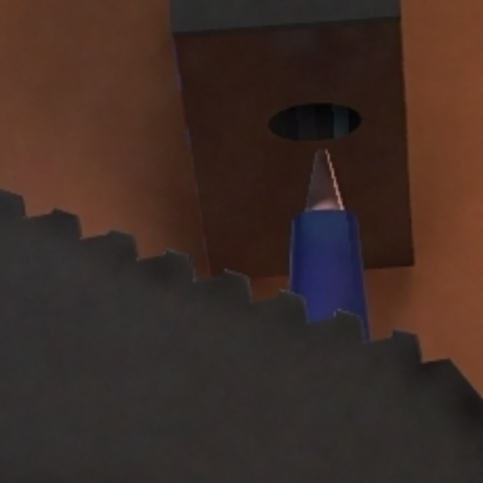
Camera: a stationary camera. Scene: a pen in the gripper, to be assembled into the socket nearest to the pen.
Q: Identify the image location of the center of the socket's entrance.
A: (314, 122)
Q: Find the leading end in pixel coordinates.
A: (321, 150)
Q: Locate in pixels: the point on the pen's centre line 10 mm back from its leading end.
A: (326, 235)
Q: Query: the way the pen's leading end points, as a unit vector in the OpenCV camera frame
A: [-0.06, -0.94, 0.34]
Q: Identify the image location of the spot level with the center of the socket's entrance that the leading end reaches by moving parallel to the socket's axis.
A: (319, 121)
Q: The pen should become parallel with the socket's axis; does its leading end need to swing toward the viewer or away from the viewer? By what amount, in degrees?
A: 4° away
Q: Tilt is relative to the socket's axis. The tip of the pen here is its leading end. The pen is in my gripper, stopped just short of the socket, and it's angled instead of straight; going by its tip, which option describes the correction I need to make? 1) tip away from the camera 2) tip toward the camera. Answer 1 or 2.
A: 1
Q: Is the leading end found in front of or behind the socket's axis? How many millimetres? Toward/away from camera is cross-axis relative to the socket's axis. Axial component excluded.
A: 0 mm
